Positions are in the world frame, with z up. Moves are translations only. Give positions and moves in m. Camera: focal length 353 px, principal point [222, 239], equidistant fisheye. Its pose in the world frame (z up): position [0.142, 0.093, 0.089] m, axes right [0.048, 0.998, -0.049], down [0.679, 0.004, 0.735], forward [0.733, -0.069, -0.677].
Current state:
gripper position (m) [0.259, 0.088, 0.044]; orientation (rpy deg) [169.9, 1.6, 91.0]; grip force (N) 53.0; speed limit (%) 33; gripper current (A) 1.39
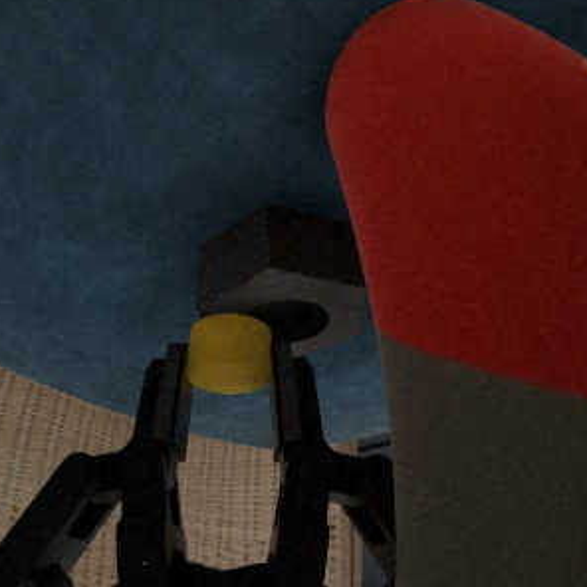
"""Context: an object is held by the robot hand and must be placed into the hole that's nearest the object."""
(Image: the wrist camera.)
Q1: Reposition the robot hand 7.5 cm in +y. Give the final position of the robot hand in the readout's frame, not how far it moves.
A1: [0.259, 0.163, 0.044]
